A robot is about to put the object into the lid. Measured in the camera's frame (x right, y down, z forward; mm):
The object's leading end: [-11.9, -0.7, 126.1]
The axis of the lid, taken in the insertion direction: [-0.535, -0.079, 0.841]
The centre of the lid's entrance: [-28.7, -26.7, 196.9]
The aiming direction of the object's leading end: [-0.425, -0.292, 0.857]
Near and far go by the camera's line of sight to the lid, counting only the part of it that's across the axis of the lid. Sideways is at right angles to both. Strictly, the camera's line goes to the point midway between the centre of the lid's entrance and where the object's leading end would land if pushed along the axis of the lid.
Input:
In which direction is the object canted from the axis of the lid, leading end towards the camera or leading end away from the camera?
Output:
away

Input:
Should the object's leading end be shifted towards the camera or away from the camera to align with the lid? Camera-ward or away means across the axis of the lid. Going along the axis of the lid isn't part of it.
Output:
away

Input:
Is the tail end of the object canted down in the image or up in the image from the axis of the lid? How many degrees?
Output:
down, 12°

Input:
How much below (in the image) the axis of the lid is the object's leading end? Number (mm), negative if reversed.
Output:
20
